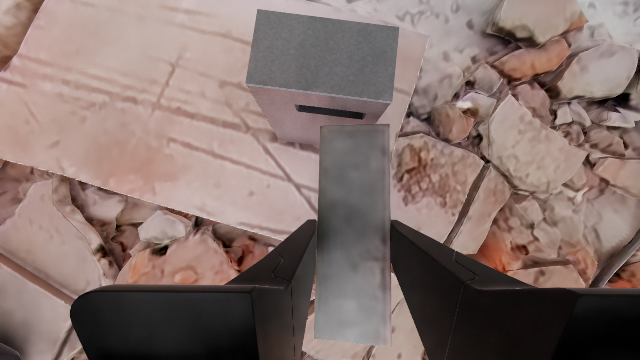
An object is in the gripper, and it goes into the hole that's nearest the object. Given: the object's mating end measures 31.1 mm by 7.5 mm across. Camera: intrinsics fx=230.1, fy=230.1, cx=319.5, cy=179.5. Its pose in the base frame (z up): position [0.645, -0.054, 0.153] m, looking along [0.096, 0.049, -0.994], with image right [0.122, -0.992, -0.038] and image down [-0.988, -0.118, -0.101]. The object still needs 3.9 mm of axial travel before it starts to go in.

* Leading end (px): (354, 125)
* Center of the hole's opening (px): (330, 112)
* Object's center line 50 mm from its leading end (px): (353, 234)
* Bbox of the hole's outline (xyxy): [294, 104, 366, 119]
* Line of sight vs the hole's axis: 68°
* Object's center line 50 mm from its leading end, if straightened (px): (342, 236)
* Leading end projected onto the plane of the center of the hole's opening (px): (355, 117)
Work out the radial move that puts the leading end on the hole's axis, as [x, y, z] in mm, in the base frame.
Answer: [0.0, 11.6, 2.6]
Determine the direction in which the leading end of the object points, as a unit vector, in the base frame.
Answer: [0.99, 0.11, 0.10]
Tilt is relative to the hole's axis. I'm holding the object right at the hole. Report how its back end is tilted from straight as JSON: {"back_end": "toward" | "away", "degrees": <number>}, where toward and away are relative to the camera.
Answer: {"back_end": "away", "degrees": 6}
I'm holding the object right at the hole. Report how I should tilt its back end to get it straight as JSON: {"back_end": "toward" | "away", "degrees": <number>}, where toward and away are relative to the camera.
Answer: {"back_end": "toward", "degrees": 6}
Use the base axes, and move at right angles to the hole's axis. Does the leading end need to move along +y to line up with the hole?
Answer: Yes
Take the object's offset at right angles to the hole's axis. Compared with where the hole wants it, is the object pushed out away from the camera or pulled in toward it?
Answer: Pushed out
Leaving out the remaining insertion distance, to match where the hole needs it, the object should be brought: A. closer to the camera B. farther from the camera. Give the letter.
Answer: A
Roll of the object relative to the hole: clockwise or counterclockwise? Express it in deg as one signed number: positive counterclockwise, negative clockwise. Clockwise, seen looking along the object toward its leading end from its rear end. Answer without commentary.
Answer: 11
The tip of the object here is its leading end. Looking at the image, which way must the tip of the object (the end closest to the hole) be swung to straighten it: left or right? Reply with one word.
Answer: right
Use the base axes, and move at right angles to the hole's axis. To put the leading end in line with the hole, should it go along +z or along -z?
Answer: +z
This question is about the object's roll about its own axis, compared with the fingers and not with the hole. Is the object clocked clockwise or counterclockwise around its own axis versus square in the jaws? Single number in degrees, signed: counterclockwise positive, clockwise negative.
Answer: 10
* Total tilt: 9°
